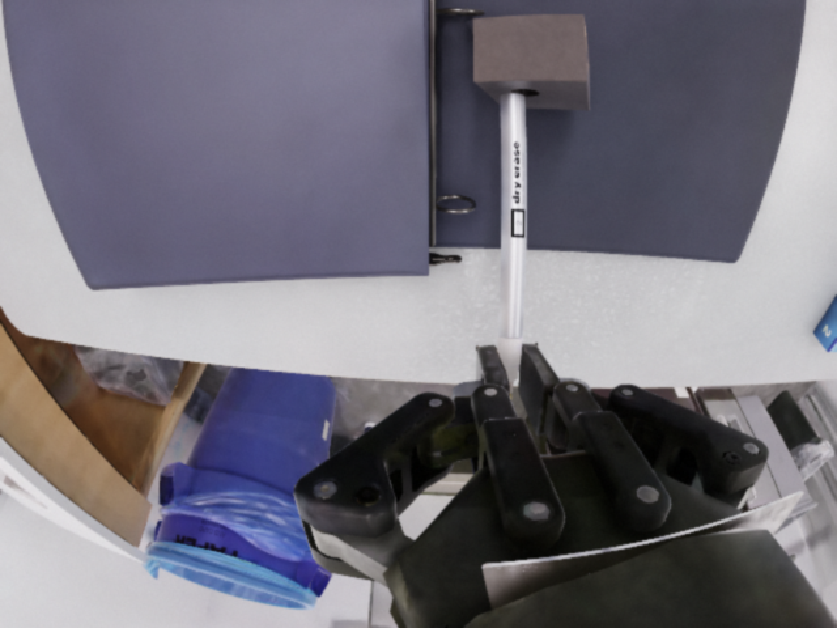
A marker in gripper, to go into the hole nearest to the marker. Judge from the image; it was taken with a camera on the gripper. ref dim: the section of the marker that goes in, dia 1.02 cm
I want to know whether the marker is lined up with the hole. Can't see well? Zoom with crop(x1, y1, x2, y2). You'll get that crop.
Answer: crop(450, 50, 590, 190)
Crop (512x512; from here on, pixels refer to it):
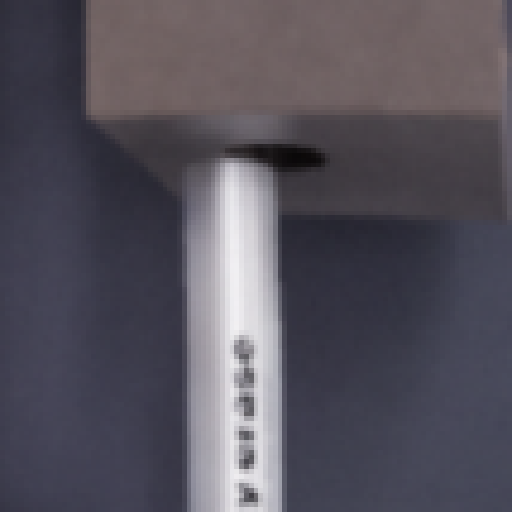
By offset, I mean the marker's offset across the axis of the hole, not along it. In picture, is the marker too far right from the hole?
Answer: No
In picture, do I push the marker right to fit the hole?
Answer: Yes
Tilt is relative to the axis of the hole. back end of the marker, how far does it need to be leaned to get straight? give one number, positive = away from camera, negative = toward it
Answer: +6°
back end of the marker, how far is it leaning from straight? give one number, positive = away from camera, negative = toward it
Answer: -6°
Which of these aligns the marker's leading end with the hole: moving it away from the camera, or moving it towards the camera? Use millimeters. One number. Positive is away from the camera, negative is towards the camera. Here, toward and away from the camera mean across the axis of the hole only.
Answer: 2.3
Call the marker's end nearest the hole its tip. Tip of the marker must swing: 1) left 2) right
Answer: 2
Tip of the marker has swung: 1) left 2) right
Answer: 1
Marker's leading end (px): (228, 168)
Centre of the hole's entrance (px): (274, 157)
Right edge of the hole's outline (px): (328, 160)
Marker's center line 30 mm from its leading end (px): (234, 422)
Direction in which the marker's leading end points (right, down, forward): [0.00, -0.98, -0.20]
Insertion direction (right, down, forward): [0.01, -0.95, -0.30]
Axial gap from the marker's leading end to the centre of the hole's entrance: 2.2 mm
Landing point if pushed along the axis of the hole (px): (228, 150)
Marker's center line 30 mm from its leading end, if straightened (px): (224, 425)
